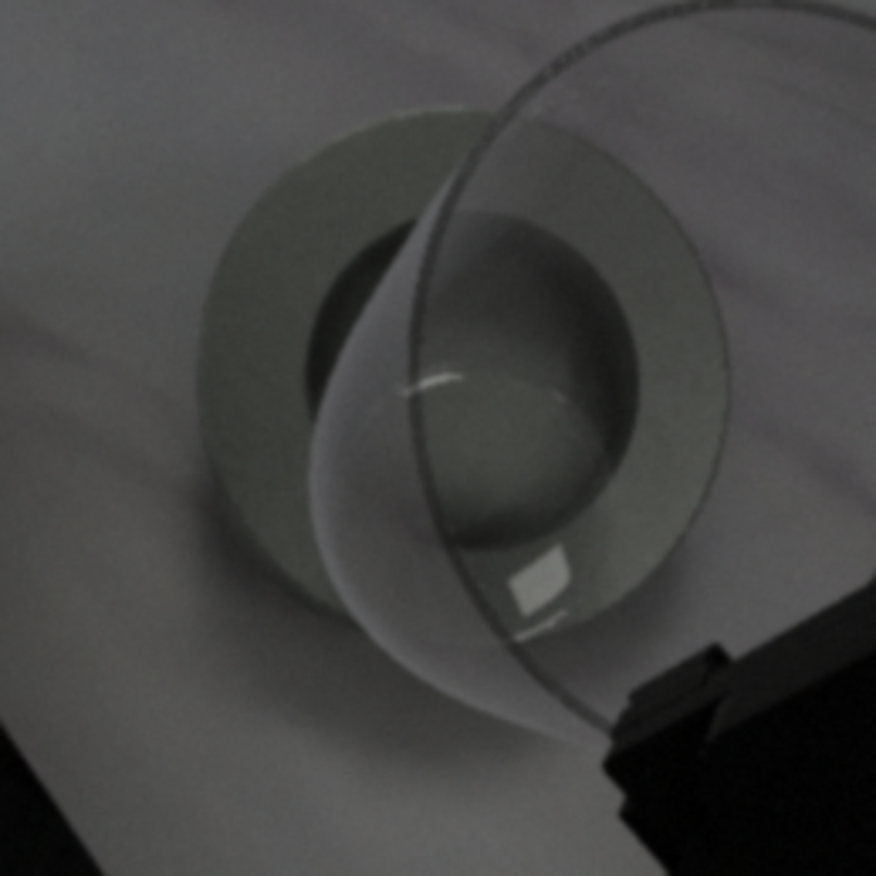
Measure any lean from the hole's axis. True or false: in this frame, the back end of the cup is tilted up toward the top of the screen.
True
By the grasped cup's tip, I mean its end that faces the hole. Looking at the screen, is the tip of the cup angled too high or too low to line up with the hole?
Too low
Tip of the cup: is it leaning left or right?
Left.
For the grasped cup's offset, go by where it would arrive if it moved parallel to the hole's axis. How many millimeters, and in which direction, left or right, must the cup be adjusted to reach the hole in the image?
2.2 mm, right
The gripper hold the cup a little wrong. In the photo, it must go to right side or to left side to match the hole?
Right side
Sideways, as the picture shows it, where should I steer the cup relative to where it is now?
Further right
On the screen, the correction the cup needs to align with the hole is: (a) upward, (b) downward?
(a) upward
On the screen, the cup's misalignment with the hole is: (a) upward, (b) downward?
(b) downward
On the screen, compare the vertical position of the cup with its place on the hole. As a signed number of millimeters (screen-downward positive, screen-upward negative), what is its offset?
+26.6 mm
